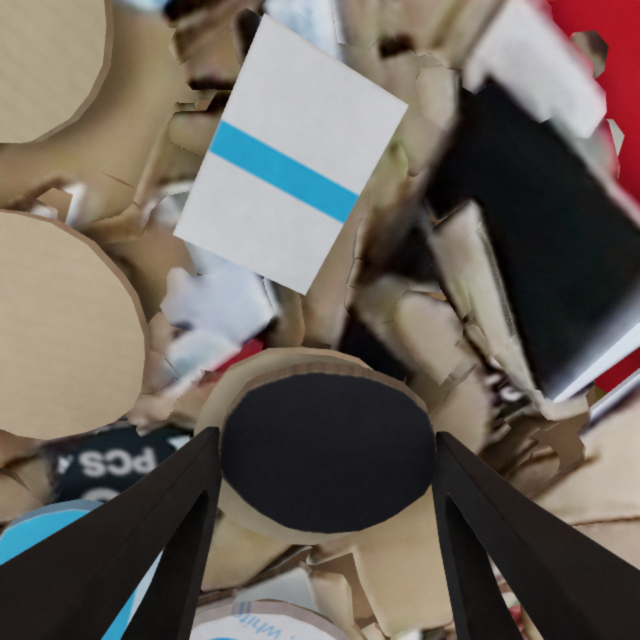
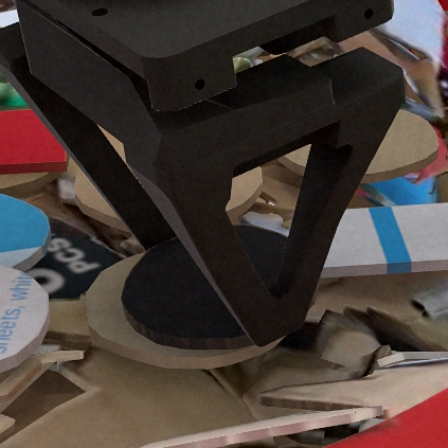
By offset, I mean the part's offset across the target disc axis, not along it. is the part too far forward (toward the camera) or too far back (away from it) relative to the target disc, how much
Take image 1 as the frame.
too far forward, 5 mm
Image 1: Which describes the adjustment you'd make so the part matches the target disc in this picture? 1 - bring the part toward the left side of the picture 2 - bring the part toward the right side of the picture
1
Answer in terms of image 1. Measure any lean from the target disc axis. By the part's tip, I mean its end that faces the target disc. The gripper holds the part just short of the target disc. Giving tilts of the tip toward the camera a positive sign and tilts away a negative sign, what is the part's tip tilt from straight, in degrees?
+7°
